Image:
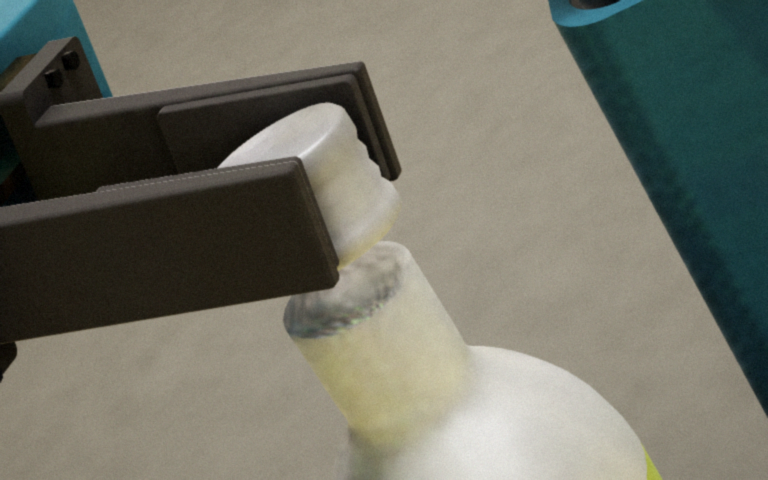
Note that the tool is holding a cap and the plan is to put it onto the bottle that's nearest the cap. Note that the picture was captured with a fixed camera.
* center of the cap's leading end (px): x=337, y=245
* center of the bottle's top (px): x=347, y=290
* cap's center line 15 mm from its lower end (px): x=293, y=179
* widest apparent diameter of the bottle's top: 146 px
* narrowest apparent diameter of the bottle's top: 72 px
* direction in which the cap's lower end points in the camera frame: [0.51, 0.80, 0.31]
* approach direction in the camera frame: [0.46, 0.74, 0.48]
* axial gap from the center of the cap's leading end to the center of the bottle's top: 0.0098 m
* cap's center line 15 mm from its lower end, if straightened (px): x=297, y=183
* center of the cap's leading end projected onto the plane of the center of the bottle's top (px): x=362, y=284
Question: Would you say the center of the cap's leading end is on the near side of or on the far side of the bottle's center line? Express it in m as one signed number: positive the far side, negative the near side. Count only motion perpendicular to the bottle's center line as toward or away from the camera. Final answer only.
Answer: -0.0014
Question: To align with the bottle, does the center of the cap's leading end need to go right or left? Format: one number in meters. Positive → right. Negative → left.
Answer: -0.0029
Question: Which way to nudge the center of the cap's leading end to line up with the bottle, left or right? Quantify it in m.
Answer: 0.0029 m left
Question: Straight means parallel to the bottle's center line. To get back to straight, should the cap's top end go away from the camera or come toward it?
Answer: Toward
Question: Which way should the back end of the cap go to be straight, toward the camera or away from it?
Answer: Toward the camera, by 11°.
